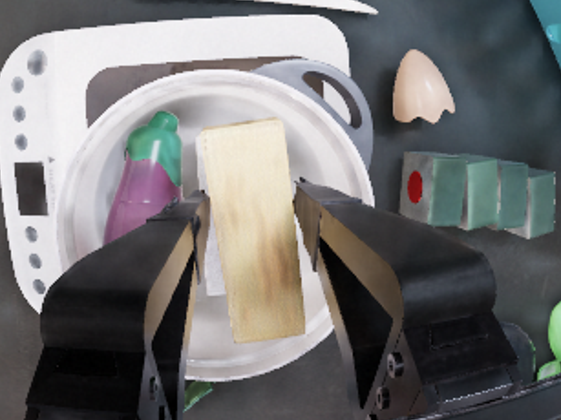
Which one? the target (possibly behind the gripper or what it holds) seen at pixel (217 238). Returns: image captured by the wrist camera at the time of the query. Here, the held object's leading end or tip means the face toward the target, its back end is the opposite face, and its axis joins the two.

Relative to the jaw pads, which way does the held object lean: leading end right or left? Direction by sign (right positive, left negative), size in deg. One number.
0

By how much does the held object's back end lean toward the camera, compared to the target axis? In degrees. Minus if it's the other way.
-4

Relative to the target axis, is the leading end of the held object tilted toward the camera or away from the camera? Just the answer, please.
toward

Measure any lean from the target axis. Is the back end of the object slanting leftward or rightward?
It slants leftward.

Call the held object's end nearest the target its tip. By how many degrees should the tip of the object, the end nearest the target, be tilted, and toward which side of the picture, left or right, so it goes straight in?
5° to the left

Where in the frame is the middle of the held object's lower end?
(256, 232)

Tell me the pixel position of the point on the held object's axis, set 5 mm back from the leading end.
(256, 237)

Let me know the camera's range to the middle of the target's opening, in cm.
15.6 cm

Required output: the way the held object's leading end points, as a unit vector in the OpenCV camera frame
[0.04, -0.15, 0.99]

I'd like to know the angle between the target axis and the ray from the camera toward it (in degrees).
16°

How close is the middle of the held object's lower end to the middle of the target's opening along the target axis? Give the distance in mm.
5.1 mm

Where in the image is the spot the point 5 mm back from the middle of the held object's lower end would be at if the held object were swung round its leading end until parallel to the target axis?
(257, 236)

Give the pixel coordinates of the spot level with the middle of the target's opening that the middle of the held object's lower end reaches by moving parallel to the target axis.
(254, 228)
